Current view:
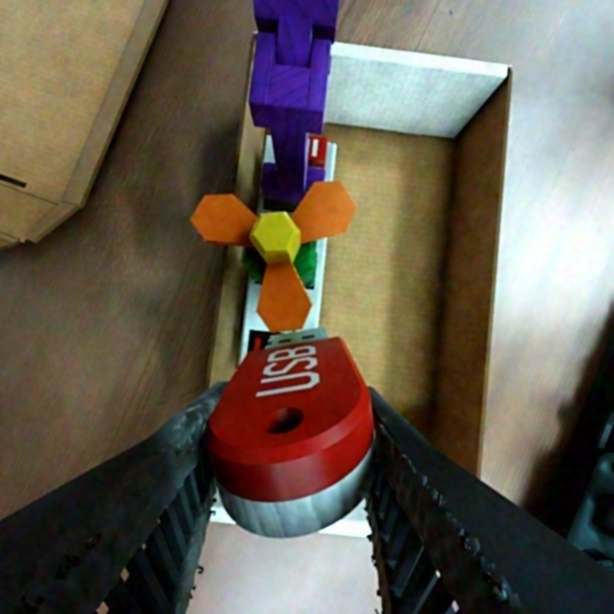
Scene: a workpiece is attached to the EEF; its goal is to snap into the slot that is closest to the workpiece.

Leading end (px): (299, 340)
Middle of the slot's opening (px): (277, 347)
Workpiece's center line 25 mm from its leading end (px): (298, 354)

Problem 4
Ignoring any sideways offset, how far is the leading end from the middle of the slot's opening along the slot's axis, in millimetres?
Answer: Hard to tell when looking along the axis: about 21 to 41 mm. A look from the side would settle it.
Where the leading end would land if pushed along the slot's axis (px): (299, 337)

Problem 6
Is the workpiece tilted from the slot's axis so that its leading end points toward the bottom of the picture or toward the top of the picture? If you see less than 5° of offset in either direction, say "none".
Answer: Up

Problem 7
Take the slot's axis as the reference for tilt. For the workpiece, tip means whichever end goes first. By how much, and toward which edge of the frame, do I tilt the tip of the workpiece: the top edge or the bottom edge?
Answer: 13° toward the bottom edge

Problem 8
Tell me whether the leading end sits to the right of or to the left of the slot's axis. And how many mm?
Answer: Right, 15 mm

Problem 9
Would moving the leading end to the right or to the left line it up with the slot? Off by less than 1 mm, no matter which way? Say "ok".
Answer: Left

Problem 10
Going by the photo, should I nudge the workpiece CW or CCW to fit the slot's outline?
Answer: Nudge it 16° CW.

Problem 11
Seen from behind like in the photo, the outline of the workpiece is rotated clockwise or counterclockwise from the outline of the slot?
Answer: counterclockwise

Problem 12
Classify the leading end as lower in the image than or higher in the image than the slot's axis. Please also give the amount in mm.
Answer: Higher, 7 mm

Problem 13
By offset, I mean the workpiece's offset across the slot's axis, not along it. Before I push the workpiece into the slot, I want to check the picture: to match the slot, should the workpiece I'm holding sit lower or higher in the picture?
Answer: lower

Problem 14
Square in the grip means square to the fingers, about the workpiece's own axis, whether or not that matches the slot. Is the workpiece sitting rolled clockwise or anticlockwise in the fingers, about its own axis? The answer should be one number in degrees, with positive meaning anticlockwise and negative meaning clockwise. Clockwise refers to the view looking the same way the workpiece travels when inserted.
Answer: 12
